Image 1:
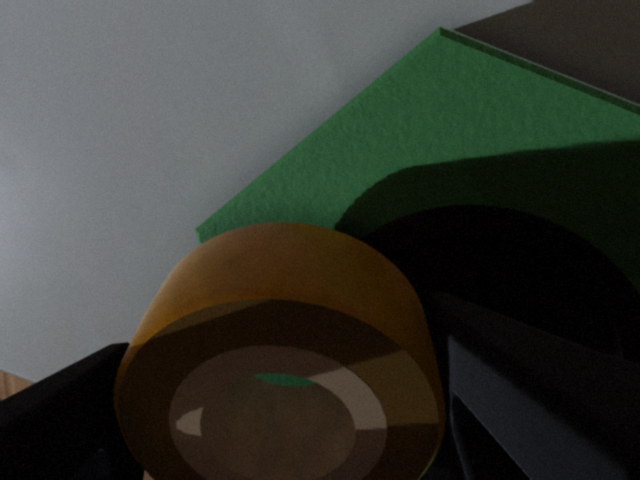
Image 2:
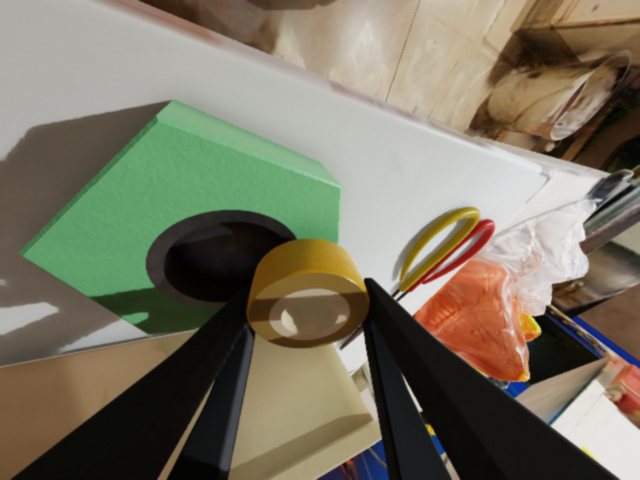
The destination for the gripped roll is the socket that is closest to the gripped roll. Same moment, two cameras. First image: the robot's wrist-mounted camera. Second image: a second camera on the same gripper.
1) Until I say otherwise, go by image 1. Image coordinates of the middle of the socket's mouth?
x=468, y=363

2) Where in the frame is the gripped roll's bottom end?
x=290, y=339

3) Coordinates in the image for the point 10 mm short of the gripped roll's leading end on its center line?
x=284, y=384

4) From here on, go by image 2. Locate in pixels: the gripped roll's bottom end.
x=307, y=279

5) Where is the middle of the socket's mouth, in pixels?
x=235, y=268

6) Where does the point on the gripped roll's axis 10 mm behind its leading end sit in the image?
x=308, y=297

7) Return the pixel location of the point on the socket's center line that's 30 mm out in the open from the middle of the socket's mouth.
x=239, y=345

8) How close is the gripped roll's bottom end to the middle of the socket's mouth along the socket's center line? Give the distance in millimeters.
9 mm

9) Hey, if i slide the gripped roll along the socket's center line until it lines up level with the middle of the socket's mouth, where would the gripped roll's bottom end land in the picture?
x=301, y=264

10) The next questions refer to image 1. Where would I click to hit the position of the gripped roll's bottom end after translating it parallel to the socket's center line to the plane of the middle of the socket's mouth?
x=307, y=314

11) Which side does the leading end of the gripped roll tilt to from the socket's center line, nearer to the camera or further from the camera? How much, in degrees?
4° nearer

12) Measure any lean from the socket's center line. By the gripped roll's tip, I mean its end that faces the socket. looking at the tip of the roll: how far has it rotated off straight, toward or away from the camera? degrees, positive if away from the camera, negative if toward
-4°

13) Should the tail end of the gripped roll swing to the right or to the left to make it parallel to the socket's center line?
left

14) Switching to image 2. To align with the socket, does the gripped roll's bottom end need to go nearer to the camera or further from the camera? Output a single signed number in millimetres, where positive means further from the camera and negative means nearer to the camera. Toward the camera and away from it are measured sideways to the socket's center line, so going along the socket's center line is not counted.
-8

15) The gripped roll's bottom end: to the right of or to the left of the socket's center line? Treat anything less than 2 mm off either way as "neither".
right
